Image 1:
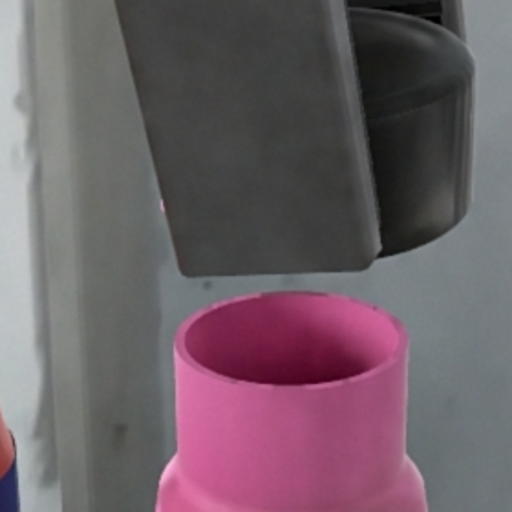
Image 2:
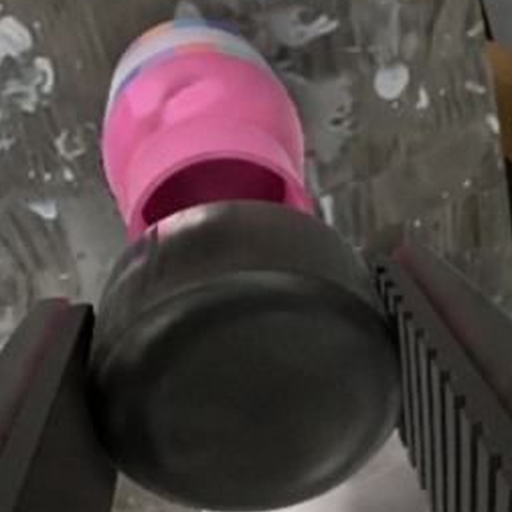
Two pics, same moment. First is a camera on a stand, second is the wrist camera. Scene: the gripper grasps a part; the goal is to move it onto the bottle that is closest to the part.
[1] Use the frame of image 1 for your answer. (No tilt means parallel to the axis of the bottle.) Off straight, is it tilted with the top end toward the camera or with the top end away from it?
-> Top toward
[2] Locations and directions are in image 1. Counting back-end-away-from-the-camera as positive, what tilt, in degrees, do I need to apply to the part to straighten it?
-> 3 degrees
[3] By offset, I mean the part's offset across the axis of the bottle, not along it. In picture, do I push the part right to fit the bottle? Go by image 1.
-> No
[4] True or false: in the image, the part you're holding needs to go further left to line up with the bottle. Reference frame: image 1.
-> True
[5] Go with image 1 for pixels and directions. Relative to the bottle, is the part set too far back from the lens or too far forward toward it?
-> Too far forward toward the lens, 1.2 mm.
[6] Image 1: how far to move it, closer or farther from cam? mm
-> farther, 1.2 mm
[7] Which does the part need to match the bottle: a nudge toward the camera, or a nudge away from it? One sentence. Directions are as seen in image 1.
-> It needs a nudge away from the camera.
